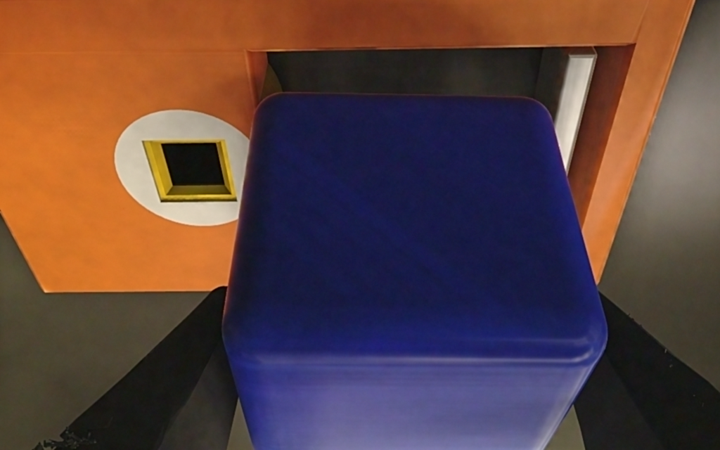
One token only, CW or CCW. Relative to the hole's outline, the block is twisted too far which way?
CW

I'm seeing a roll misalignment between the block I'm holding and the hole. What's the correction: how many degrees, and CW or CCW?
2.5° CCW

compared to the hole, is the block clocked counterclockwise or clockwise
clockwise

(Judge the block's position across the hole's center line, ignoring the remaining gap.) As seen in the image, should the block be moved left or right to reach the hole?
Right

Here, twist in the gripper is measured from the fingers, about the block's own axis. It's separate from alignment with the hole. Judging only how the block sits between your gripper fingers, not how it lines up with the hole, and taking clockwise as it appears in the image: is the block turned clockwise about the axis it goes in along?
Yes

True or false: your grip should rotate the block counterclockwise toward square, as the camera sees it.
True

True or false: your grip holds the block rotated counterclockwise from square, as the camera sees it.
False

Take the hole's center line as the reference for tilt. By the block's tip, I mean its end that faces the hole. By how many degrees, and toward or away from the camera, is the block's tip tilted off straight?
6.8 degrees, toward the camera.

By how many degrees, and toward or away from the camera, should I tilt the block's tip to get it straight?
6.8 degrees, away from the camera.

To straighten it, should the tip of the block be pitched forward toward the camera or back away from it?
The tip should be pitched back away from the camera.

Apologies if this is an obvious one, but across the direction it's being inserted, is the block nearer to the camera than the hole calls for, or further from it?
nearer

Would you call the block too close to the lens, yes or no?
Yes
